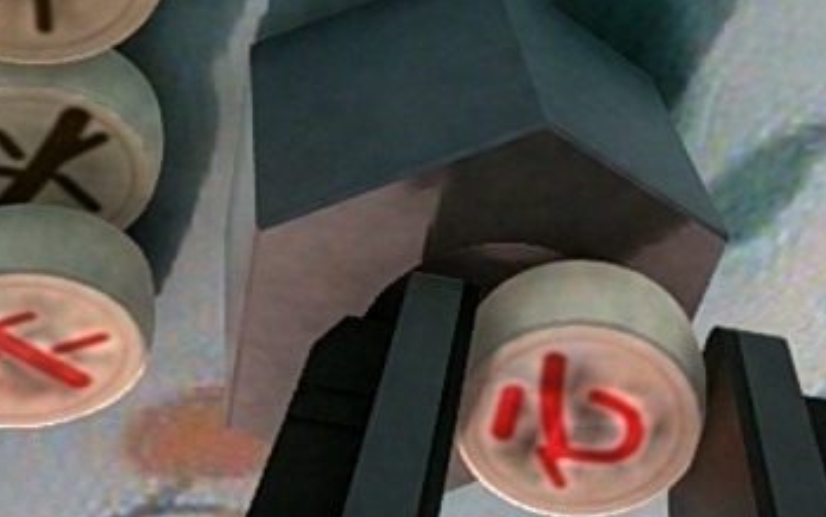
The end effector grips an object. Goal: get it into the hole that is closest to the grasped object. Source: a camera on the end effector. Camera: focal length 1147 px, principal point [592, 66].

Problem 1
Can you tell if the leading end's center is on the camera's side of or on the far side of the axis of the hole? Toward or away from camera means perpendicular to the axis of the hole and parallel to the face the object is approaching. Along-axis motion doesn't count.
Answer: Far side
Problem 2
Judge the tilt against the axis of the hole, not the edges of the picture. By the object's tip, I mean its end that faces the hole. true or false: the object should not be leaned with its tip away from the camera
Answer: true
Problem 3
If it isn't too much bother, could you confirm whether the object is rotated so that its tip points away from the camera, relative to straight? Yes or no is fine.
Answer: Yes
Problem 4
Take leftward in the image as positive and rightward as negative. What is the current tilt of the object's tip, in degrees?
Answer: -12°
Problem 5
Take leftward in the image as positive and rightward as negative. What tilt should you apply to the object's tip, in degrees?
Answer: 12°
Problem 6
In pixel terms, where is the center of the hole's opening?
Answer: [481, 335]
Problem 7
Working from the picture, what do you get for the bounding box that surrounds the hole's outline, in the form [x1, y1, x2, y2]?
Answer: [355, 243, 602, 416]
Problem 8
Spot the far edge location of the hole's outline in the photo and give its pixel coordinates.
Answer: [504, 409]
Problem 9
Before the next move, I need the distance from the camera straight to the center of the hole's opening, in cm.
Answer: 12.4 cm
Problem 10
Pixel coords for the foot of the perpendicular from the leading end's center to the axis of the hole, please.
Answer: [490, 372]
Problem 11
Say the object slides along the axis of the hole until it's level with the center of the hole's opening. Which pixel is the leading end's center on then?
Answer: [568, 321]
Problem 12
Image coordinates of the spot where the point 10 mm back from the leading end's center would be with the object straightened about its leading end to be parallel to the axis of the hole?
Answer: [604, 437]
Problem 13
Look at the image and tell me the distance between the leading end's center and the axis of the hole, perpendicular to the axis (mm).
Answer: 9 mm
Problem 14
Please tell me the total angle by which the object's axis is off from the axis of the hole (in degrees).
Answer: 19°
